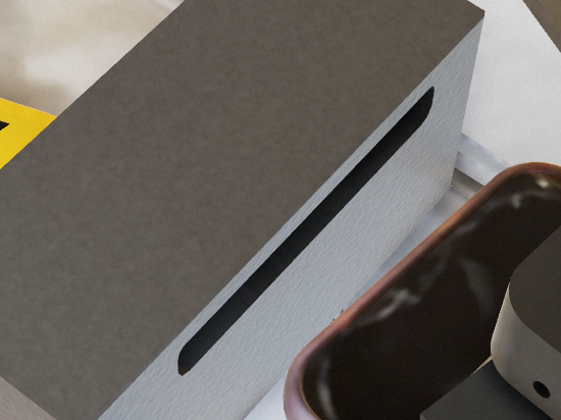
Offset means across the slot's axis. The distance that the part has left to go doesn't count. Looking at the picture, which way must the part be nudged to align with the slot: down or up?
Down
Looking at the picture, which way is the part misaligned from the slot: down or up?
Up
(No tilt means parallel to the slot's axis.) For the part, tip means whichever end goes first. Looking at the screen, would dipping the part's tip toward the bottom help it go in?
Yes
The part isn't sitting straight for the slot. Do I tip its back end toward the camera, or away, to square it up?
Away
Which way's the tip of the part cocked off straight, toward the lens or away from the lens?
Away
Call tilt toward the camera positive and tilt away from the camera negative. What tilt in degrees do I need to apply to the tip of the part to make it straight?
+2°
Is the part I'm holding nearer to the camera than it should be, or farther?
It's nearer than it should be.
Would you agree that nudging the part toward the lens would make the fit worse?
Yes
